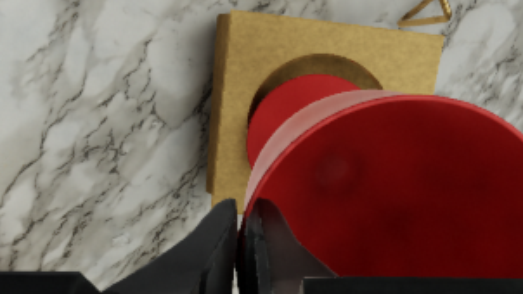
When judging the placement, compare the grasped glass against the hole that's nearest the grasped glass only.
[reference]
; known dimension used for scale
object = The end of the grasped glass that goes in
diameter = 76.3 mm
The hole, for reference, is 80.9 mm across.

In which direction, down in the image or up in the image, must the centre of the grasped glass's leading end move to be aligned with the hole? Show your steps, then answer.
Leading end at (315, 144), hole at (319, 128)
Gap along the axis ≈ 3.3 mm
Pushed straight in, it lands at (315, 142)
Its miss has a component of 14.8 px down in the image
Scale that way ≈ 1.78 px/mm
Offset = 14.8 / 1.78 = 8.3 mm
Final answer: Up
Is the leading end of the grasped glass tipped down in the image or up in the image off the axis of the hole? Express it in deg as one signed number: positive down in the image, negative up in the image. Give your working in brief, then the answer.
Leading end at (315, 144)
50 mm back along its center line: (330, 163)
If it were straight, that would be at (329, 163)
The difference has a component of 0.1 px down in the image
At about 2.12 px/mm, that's 0.1 / 2.12 = 0.0 mm
Its rear end leans asin(0.0 / 50) = 0° that way
Final answer: 0
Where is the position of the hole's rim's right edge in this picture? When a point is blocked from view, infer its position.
(392, 127)
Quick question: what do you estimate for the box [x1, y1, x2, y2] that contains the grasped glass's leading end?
[246, 73, 384, 209]
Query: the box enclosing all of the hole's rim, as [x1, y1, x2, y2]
[247, 53, 392, 198]
